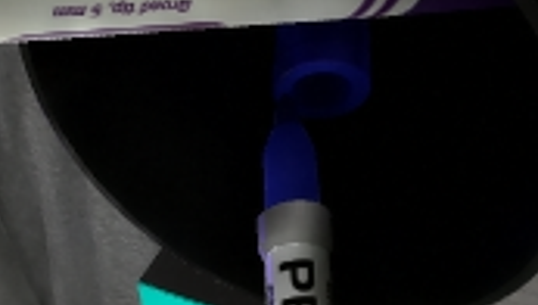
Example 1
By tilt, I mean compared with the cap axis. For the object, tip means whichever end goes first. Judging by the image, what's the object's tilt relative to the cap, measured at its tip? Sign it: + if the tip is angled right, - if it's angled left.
-4.3°
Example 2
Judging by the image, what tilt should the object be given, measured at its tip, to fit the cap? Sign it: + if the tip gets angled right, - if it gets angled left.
4.3°
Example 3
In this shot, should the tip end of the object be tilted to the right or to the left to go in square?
It should be tilted to the right.
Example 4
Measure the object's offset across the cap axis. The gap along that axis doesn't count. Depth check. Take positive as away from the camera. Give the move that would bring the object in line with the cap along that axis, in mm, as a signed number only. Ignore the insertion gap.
+1.6
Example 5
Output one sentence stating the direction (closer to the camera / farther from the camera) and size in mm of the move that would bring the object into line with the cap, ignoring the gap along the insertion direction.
Move it 1.6 mm farther from the camera.
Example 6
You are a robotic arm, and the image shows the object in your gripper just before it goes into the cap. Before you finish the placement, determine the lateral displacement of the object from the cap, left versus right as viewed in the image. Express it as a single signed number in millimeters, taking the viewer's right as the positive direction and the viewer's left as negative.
-5.9 mm
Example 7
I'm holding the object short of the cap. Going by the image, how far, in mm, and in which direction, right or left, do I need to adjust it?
5.9 mm, right
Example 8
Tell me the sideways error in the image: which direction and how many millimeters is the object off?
Left, 5.9 mm
